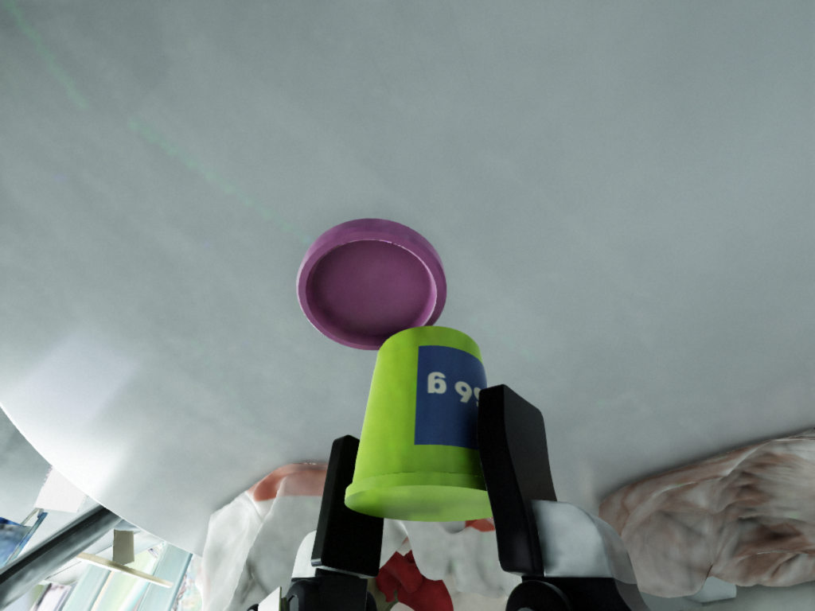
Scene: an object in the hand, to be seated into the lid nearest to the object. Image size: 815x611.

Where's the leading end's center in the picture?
(428, 356)

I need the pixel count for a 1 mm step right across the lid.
3.1

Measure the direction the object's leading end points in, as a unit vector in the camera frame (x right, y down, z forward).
[0.03, -0.77, 0.64]

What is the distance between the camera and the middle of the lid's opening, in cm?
11.4 cm

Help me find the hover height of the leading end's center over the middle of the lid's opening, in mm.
4.9 mm

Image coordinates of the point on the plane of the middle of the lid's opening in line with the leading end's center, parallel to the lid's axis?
(428, 346)

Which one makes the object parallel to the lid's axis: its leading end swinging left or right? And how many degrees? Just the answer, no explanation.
Left, 0.6°

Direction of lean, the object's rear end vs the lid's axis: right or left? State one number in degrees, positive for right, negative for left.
-0.6

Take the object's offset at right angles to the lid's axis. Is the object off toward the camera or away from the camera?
away from the camera

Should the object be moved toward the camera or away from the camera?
toward the camera

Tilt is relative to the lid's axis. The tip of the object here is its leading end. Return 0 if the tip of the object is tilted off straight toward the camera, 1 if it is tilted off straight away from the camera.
0

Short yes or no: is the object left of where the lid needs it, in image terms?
No

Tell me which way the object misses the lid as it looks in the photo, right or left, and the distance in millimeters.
Right, 20.2 millimeters
